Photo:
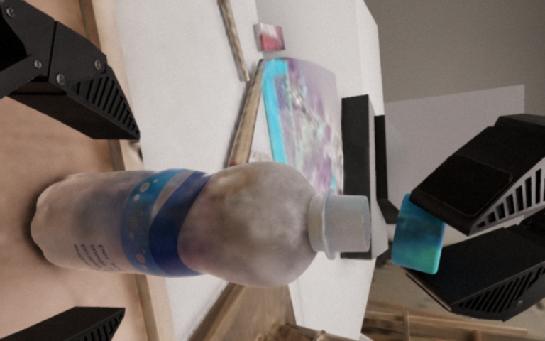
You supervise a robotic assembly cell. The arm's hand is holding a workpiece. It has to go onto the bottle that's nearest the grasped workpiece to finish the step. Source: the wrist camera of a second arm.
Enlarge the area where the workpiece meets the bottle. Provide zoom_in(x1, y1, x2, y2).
zoom_in(340, 160, 460, 280)
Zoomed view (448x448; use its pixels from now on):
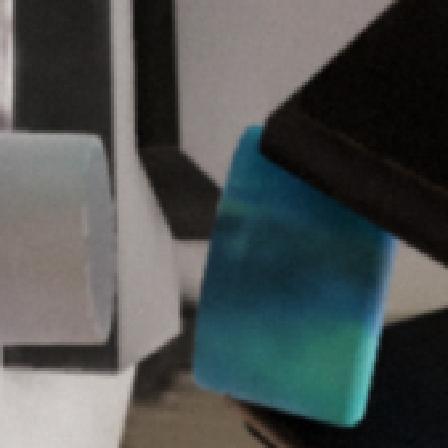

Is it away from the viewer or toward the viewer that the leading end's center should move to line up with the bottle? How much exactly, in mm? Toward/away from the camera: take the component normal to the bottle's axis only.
Toward, 0.8 mm

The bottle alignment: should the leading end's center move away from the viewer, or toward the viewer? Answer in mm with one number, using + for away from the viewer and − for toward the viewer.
-0.8

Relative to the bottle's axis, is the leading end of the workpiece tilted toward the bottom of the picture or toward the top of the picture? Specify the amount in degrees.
Up, 14°

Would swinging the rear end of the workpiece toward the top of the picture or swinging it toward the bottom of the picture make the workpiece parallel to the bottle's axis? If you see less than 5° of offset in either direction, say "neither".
Up

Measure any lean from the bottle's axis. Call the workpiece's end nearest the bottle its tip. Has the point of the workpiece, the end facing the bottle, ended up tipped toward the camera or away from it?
Away from it

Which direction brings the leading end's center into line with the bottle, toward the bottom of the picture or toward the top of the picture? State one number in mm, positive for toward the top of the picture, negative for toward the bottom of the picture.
1.8

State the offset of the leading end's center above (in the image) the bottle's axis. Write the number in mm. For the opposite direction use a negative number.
-1.8
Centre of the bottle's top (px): (100, 237)
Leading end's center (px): (223, 254)
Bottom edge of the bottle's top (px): (104, 344)
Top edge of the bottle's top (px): (96, 133)
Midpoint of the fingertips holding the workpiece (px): (334, 337)
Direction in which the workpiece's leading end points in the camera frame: [-0.86, -0.17, 0.48]
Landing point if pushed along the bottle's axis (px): (101, 252)
